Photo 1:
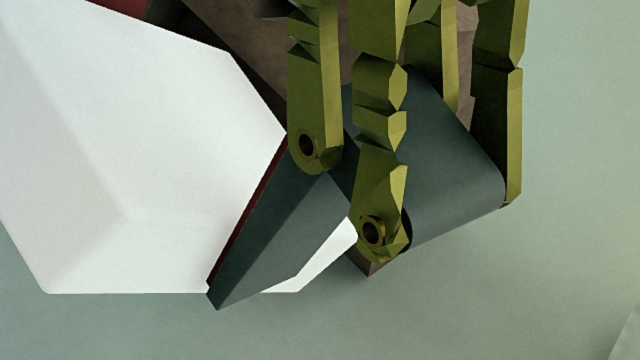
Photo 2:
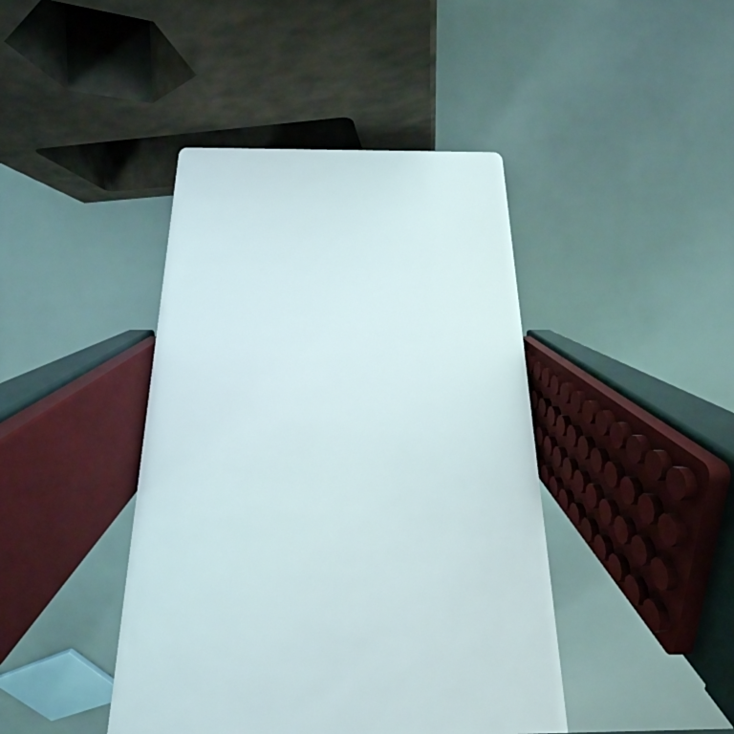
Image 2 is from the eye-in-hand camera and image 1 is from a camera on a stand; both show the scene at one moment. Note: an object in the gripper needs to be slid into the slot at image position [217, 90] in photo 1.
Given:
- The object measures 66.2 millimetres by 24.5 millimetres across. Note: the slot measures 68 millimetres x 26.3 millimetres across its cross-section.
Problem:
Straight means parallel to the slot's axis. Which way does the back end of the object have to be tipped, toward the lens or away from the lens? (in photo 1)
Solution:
Away from the lens

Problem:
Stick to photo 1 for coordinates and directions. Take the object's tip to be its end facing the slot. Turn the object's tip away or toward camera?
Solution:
toward

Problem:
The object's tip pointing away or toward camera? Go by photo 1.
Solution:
away

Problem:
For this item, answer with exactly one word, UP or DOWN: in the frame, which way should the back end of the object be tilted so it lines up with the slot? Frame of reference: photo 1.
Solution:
DOWN

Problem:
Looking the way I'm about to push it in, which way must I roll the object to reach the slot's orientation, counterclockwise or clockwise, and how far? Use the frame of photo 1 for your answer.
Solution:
Counterclockwise, 10°.

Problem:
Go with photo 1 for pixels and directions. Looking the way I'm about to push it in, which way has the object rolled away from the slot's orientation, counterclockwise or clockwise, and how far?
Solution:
Clockwise, 10°.

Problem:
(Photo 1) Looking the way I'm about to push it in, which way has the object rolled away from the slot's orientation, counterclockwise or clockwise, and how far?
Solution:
Clockwise, 10°.

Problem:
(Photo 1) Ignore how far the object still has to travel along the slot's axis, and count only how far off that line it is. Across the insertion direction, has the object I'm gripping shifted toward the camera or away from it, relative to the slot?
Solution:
It has shifted toward the camera.

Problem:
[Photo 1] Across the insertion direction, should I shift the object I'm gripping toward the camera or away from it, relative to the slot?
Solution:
I should shift it away from the camera.

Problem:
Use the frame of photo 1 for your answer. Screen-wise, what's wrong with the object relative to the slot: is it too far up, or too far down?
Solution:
It's too far down on the screen.

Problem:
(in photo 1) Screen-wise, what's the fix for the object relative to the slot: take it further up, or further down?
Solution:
Take it further up on the screen.

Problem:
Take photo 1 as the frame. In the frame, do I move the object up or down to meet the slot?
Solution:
up
